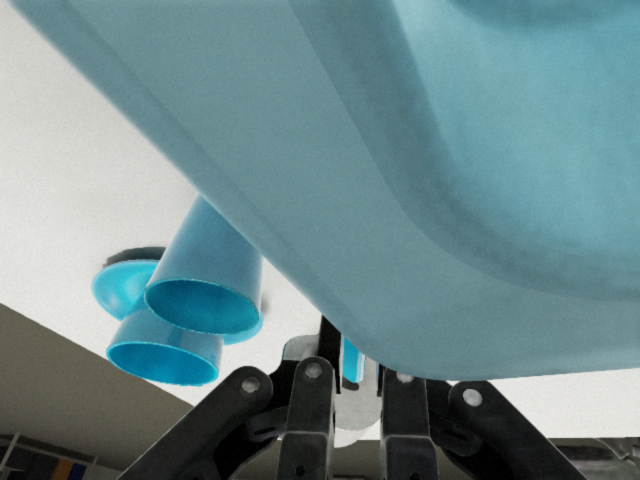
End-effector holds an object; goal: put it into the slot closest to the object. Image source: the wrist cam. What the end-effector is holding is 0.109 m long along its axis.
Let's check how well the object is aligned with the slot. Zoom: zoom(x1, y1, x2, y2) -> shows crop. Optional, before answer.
zoom(300, 330, 400, 430)
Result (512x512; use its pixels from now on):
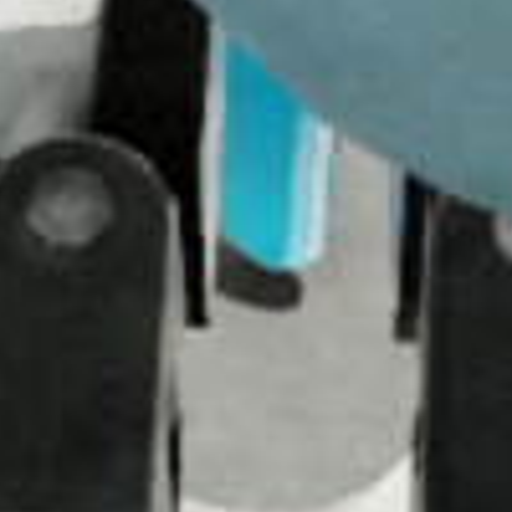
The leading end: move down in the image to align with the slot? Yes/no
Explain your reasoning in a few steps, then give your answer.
Leading end at (271, 258), slot at (242, 274)
Gap along the axis ≈ 14.8 mm
Pushed straight in, it lands at (243, 302)
Its miss has a component of 28.3 px down in the image
Scale that way ≈ 8.82 px/mm
Offset = 28.3 / 8.82 = 3.2 mm
Final answer: No
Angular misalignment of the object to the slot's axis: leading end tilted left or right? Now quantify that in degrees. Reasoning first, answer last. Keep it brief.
Leading end at (271, 258)
30 mm back along its center line: (278, 147)
If it were straight, that would be at (339, 155)
The difference has a component of 59.4 px left
At about 10.03 px/mm, that's 59.4 / 10.03 = 5.9 mm
Its back end leans asin(5.9 / 30) = 11° that way, so its leading end points right
Final answer: Right, 11°
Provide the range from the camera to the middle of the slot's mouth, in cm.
25.7 cm
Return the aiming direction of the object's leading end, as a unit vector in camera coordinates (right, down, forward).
[0.04, 0.63, 0.78]
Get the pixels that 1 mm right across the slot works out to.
8.5
